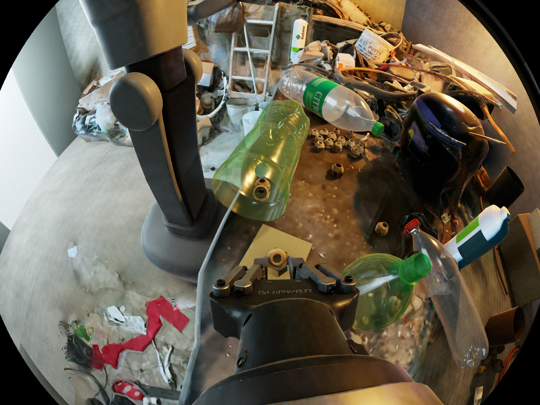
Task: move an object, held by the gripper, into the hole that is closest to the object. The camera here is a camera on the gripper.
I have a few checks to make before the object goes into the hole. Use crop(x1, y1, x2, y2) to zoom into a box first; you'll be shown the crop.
crop(220, 240, 320, 340)
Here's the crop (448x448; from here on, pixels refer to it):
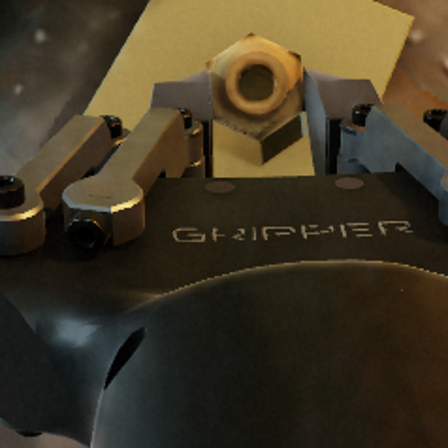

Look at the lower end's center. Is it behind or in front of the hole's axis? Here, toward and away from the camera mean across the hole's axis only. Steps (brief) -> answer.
Lower end at x=254, y=90, hole at x=254, y=111
Gap along the axis ≈ 23.6 mm
Pushed straight in, it lands at x=251, y=119
Its miss has a component of 7.8 px toward the viewer
Scale that way ≈ 3.25 px/mm
Offset = 7.8 / 3.25 = 2.4 mm
Final answer: In front

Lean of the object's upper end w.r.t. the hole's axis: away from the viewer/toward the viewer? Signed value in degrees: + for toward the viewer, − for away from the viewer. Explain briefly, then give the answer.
If it were straight, the object would be seen about 21° from end-on
It's seen about 7° from end-on
Its upper end leans 21 - 7 = 14° toward the viewer, so its lower end points away from the viewer
Final answer: 14

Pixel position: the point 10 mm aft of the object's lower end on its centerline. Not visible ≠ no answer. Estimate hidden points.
x=255, y=86

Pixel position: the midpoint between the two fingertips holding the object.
x=254, y=75

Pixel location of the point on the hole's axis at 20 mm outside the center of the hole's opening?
x=256, y=87

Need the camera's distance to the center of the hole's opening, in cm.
26.3 cm

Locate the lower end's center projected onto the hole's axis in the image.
x=256, y=82
